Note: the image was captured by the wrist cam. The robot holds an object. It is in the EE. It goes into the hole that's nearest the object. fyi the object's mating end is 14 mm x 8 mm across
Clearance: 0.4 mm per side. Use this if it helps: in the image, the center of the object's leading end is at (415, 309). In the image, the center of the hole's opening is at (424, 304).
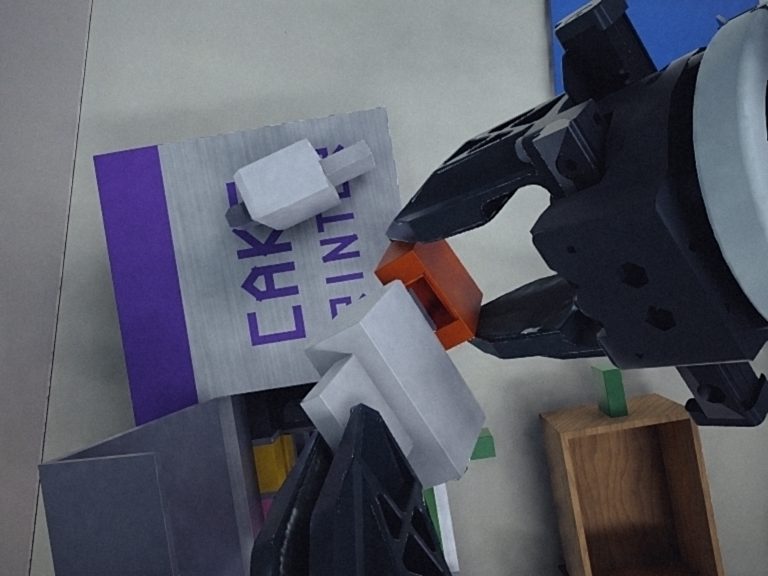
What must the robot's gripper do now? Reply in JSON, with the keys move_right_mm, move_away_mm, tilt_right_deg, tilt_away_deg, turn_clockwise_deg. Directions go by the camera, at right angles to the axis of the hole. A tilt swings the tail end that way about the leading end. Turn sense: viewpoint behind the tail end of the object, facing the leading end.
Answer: {"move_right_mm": 1.8, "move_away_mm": -0.2, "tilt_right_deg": 8, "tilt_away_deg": 1, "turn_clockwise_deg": -1}
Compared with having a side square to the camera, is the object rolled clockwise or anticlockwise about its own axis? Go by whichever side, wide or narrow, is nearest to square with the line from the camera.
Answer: clockwise
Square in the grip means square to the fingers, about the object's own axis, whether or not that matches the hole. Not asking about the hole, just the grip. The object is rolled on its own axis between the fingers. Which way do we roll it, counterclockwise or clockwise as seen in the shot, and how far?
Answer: Counterclockwise, 5.9°
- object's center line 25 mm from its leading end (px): (385, 350)
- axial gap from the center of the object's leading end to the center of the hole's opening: 3.9 mm
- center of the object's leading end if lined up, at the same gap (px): (422, 311)
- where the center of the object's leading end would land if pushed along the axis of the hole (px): (418, 302)
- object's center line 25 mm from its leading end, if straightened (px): (397, 357)
